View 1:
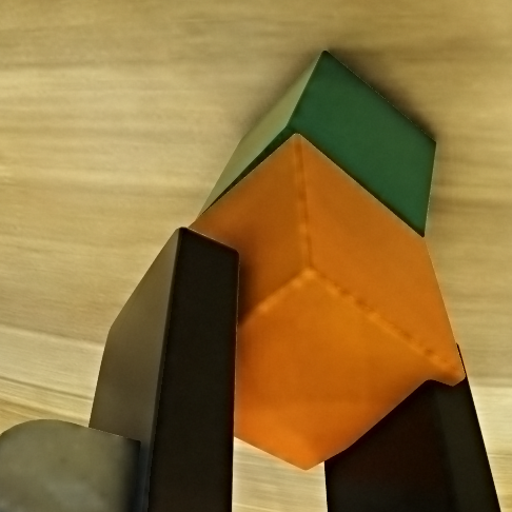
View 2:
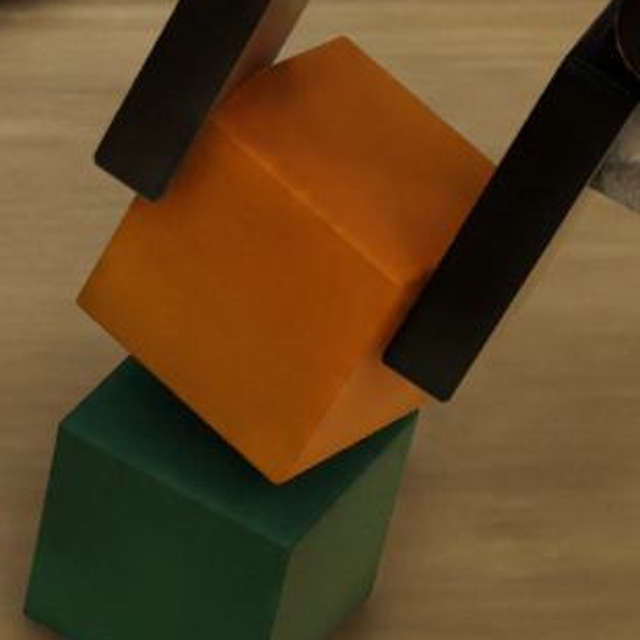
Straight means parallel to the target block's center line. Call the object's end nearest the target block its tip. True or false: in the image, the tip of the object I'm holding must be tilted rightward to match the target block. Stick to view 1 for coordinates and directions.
True
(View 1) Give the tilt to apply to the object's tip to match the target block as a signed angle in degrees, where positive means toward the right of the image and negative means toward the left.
+16°
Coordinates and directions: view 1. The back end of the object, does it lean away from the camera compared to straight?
No
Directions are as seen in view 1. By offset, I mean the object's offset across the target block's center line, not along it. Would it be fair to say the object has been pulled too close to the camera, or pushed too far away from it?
pulled
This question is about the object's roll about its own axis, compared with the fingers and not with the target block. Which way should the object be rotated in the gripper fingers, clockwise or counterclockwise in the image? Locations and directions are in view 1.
Counterclockwise
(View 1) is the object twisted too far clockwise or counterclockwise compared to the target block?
clockwise
